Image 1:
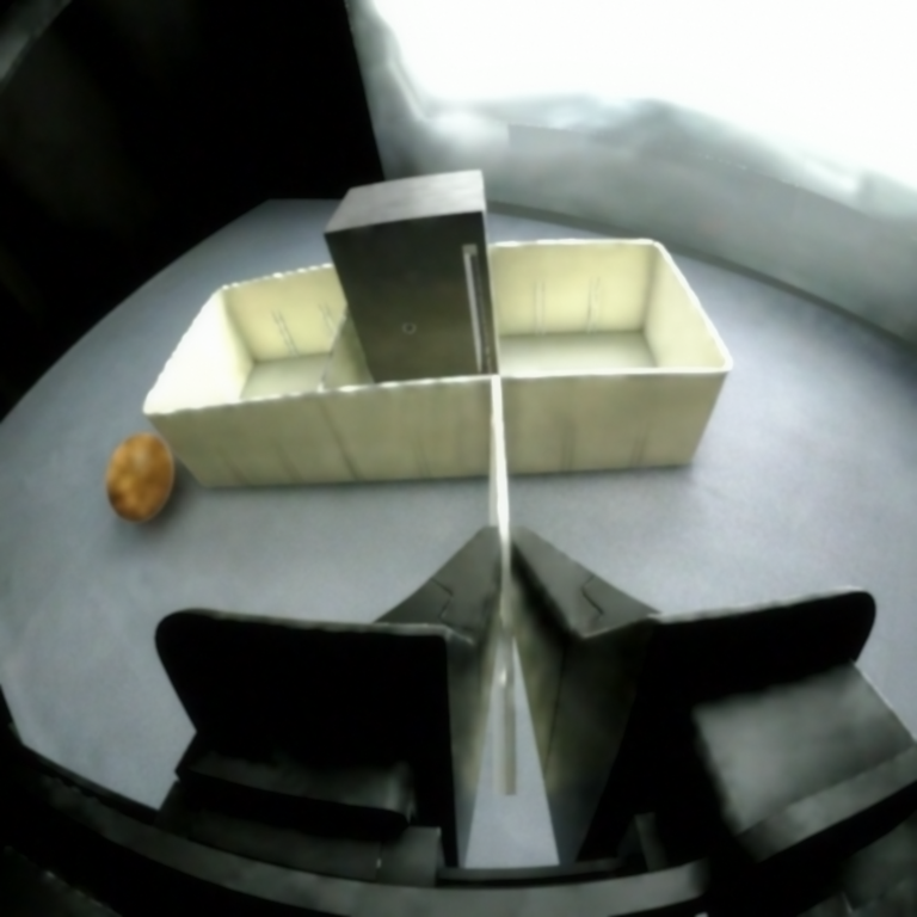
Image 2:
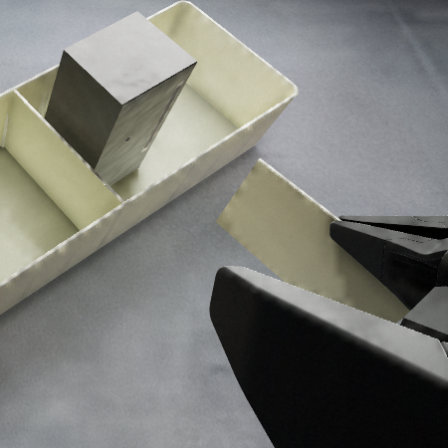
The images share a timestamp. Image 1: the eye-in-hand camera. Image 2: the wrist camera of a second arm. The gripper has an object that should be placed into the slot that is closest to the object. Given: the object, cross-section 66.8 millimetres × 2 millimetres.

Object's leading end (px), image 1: (493, 450)
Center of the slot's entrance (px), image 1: (478, 321)
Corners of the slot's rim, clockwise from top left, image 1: (464, 254), (476, 253), (490, 376), (480, 377)
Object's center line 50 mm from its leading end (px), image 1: (498, 576)
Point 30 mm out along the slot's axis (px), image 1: (479, 364)
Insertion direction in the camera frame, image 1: [0.02, -0.80, 0.60]
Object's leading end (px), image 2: (236, 191)
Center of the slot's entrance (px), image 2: (161, 119)
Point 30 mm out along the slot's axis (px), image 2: (193, 148)
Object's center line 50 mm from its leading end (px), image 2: (301, 245)
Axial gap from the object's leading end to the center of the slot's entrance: 68.4 mm
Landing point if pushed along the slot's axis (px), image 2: (161, 122)
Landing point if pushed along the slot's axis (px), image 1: (489, 332)
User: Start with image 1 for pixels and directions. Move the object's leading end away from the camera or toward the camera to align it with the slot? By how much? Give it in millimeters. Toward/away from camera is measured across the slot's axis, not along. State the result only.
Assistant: Toward, 6.8 mm
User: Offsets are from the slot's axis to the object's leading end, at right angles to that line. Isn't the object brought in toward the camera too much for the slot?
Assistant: No
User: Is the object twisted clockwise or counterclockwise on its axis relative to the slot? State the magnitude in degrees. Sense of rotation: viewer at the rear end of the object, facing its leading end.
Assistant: Clockwise, 5 degrees
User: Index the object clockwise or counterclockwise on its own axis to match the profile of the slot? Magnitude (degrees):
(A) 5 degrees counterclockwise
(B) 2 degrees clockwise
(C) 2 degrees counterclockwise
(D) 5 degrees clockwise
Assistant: A
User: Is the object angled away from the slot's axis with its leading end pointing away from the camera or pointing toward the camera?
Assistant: Away
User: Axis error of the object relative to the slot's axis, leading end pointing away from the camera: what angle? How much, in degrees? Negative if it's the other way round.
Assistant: 5
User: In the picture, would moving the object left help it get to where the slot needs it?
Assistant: Yes
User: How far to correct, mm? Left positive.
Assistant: 4.5 mm
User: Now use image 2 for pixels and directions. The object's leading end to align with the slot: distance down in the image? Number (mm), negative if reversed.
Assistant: -1.5
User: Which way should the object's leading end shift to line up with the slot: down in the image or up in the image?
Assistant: Up
